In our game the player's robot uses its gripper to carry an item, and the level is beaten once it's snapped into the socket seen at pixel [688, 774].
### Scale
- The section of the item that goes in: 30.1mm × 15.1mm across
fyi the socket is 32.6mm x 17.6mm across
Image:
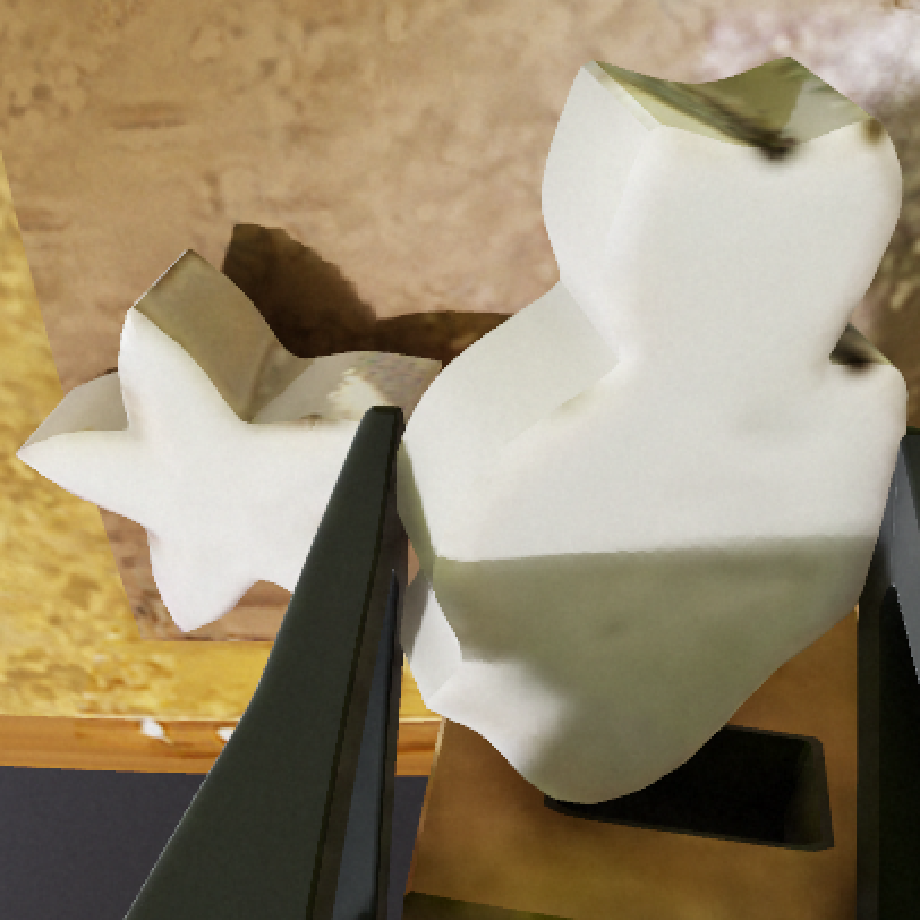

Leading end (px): (578, 758)
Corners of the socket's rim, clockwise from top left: (562, 701), (814, 741), (822, 848), (548, 807)
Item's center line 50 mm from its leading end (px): (670, 406)
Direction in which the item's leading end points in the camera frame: [-0.22, 0.81, 0.55]
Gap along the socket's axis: 0.4 cm
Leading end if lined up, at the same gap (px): (696, 752)
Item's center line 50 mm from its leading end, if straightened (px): (665, 397)
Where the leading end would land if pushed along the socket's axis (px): (572, 781)

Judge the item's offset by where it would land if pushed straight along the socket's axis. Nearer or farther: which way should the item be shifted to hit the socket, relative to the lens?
Farther

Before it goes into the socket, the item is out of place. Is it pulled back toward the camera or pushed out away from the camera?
Pulled back

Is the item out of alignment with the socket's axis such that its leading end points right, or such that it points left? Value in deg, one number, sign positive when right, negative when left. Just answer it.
-1

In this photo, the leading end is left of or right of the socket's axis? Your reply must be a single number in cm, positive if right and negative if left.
-1.3

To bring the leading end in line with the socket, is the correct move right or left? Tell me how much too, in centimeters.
Right, 1.3 cm

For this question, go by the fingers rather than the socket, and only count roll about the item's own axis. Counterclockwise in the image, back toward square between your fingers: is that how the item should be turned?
No

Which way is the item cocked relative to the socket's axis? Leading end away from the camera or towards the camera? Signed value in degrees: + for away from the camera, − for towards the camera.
+1

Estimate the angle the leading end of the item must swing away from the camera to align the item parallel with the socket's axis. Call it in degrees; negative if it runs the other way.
-1

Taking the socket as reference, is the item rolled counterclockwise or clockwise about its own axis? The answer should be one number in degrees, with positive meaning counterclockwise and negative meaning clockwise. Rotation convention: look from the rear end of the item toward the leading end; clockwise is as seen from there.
+25

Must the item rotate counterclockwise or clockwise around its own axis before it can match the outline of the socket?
Clockwise
